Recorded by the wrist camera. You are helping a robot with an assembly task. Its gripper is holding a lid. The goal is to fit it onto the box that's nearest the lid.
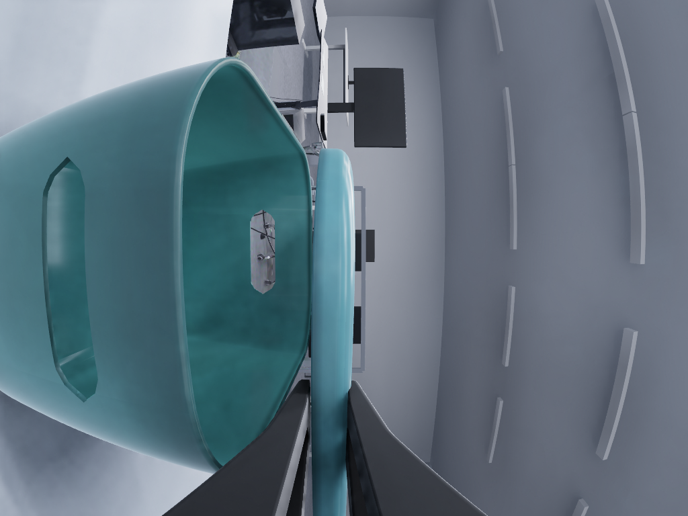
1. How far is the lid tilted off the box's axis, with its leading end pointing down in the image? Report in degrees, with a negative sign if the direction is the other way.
-1
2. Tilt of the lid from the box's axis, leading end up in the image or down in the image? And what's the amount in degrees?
1° up
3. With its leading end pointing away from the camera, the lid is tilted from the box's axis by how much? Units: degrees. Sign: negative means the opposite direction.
-5
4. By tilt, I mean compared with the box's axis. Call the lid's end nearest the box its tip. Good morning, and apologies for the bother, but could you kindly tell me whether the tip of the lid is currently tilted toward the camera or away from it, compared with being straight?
Toward
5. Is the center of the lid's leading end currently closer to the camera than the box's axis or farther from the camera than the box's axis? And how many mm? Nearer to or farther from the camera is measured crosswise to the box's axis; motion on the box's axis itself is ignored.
Can't tell exactly from this view: probably between 9 mm farther and 21 mm farther. A closer look or another angle would help.
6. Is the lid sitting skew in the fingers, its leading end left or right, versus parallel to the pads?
left
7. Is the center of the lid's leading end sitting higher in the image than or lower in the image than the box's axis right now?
lower
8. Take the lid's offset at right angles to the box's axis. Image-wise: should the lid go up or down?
Up
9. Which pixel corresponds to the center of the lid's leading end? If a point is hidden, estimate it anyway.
(321, 320)
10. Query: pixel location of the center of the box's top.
(284, 260)
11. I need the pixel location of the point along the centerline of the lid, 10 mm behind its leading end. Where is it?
(337, 320)
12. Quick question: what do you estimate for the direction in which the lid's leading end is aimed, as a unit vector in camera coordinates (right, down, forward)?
[-1.00, -0.02, -0.04]
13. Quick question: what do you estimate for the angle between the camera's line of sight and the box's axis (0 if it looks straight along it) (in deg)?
78
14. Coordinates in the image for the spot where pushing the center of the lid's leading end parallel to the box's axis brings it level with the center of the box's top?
(289, 319)
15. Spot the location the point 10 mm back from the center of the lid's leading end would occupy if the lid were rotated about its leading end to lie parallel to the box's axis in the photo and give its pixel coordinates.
(337, 320)
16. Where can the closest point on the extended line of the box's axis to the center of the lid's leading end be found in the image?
(318, 260)
